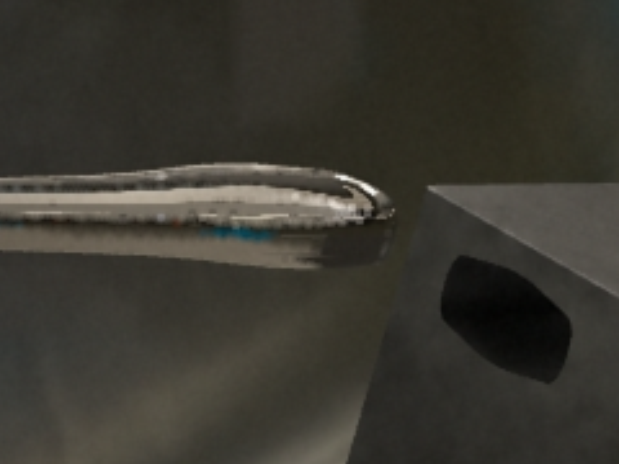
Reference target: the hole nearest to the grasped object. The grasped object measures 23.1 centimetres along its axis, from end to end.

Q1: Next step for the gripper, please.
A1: Move the grasped object 14.3 mm down in the image and 4.1 mm towards the camera. Then guide it straight in.
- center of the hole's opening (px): (504, 318)
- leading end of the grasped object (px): (374, 216)
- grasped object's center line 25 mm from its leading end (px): (237, 215)
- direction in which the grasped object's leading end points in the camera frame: [0.68, 0.02, 0.73]
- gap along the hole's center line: 20.3 mm
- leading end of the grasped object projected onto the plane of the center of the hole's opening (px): (479, 214)
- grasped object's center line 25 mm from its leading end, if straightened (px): (235, 219)
